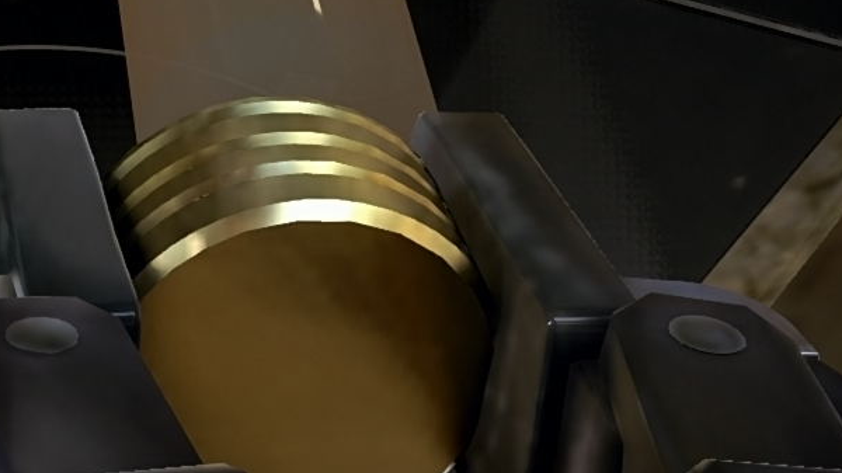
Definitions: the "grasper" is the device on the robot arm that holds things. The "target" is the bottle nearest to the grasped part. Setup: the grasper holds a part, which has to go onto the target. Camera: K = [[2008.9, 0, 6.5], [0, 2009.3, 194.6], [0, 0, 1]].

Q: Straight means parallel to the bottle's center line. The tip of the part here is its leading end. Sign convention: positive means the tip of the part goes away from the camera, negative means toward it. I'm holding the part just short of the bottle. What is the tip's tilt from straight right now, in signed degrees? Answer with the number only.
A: 13

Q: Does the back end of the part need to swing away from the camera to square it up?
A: Yes

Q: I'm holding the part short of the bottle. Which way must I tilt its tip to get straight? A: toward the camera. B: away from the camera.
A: A

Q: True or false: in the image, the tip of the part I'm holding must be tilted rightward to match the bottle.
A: True

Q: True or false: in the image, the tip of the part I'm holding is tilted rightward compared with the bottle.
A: False

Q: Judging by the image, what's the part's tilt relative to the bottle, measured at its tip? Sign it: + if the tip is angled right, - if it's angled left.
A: -4°

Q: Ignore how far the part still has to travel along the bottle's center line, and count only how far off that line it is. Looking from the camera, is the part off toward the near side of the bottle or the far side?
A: Far side

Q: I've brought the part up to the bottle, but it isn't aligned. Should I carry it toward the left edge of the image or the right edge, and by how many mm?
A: The right edge, 4 mm

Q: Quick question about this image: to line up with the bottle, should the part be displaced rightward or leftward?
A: It should be displaced rightward.
